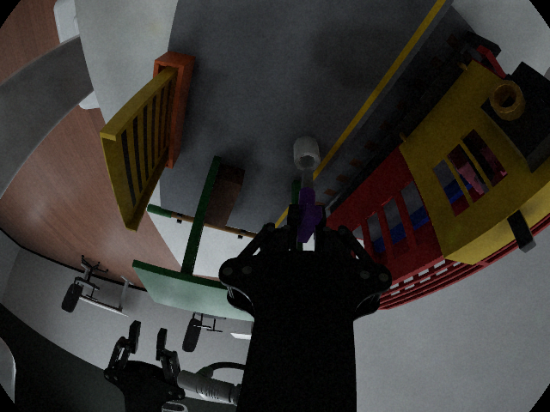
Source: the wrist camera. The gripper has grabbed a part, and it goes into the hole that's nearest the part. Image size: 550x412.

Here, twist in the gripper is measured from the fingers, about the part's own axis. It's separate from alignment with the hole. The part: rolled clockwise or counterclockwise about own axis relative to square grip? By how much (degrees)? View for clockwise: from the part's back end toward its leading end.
Unclear from this view: somewhere between 44° clockwise and 10° clockwise. I'd look again from closer, or from another side.
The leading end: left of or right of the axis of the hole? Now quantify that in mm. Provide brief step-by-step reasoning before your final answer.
Leading end at (307, 171), hole at (307, 162)
Gap along the axis ≈ 8.1 mm
Pushed straight in, it lands at (306, 165)
Its miss has a component of 0.8 px left
Scale that way ≈ 1.13 px/mm
Offset = 0.8 / 1.13 = 0.7 mm
So: left, 0.7 mm
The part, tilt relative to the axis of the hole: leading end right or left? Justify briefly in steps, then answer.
Leading end at (307, 171)
50 mm back along its center line: (306, 219)
If it were straight, that would be at (310, 219)
The difference has a component of 4.3 px left
At about 1.38 px/mm, that's 4.3 / 1.38 = 3.1 mm
Its back end leans asin(3.1 / 50) = 4° that way, so its leading end points right
So: right
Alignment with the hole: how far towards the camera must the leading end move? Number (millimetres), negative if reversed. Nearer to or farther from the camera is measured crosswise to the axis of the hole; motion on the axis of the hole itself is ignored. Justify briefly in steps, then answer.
Leading end at (307, 171), hole at (307, 162)
Gap along the axis ≈ 8.1 mm
Pushed straight in, it lands at (306, 165)
Its miss has a component of 2.7 px away from the camera
Scale that way ≈ 0.84 px/mm
Offset = 2.7 / 0.84 = 3.2 mm
So: 3.2
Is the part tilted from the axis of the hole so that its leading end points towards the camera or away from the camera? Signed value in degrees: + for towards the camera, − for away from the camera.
-1
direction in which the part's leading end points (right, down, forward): [0.11, -0.79, 0.61]
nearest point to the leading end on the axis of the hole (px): (307, 168)
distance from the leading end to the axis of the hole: 3.3 mm
